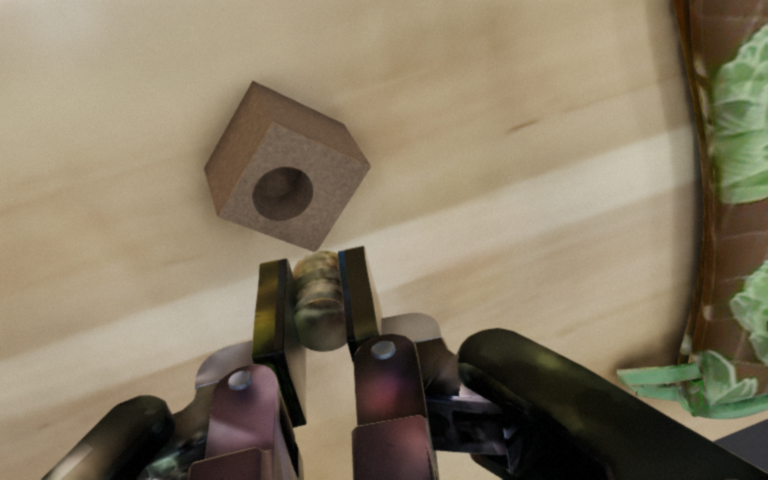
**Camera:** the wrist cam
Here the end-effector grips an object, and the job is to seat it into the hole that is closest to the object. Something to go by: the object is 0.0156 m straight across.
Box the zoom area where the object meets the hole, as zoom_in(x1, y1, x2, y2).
zoom_in(160, 120, 430, 390)
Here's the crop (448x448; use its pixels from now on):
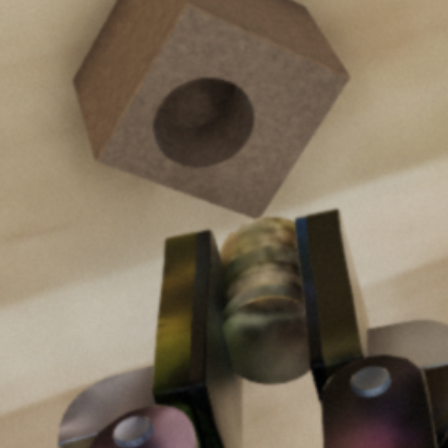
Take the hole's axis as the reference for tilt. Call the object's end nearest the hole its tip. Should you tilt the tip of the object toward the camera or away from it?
toward
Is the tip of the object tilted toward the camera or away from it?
away
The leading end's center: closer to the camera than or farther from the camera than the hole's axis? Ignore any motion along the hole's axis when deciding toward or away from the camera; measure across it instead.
Farther
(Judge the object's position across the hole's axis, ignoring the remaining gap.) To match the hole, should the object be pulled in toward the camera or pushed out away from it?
Pulled in
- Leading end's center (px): [269, 256]
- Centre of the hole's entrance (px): [204, 123]
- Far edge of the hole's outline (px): [221, 162]
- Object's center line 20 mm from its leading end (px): [273, 334]
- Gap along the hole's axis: 28.5 mm
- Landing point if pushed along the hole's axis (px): [227, 159]
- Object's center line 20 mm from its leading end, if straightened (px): [305, 339]
